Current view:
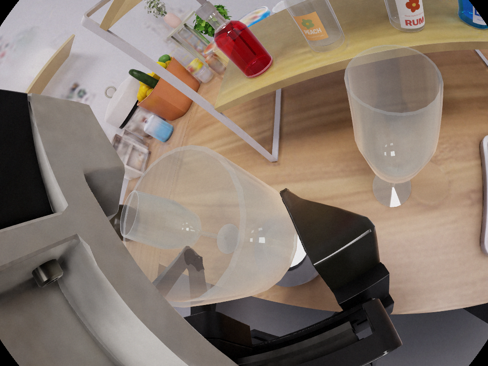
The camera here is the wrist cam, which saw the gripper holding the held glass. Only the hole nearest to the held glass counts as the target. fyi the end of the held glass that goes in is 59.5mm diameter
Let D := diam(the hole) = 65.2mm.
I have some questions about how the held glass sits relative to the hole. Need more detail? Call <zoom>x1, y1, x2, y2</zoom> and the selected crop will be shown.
<zoom>100, 70, 370, 340</zoom>
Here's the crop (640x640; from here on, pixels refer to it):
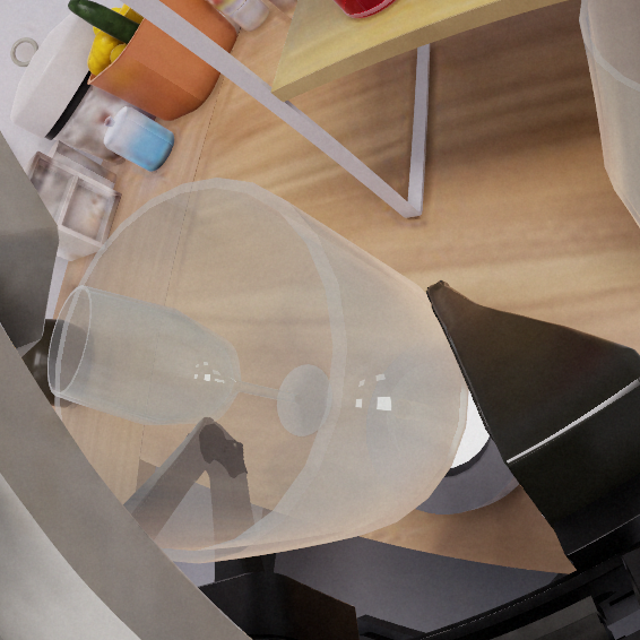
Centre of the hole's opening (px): (442, 423)
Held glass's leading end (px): (439, 414)
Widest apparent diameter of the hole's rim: 109 px
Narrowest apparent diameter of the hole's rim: 98 px
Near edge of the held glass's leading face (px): (493, 422)
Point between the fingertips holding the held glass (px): (322, 373)
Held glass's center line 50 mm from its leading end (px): (414, 411)
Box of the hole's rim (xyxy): [394, 370, 493, 477]
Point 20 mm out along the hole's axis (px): (426, 421)
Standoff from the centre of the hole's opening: 27.6 mm
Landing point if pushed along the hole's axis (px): (459, 418)
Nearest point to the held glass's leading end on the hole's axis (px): (420, 420)
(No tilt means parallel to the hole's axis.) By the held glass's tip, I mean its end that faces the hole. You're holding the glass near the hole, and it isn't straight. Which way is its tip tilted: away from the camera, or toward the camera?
away
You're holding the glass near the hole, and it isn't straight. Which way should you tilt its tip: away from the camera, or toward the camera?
toward
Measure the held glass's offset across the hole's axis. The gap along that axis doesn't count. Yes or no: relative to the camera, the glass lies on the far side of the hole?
No
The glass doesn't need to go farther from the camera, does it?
Yes, it does.
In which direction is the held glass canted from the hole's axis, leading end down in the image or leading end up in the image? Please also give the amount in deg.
Up, 1°
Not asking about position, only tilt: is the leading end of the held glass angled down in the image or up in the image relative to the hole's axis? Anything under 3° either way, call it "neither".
neither
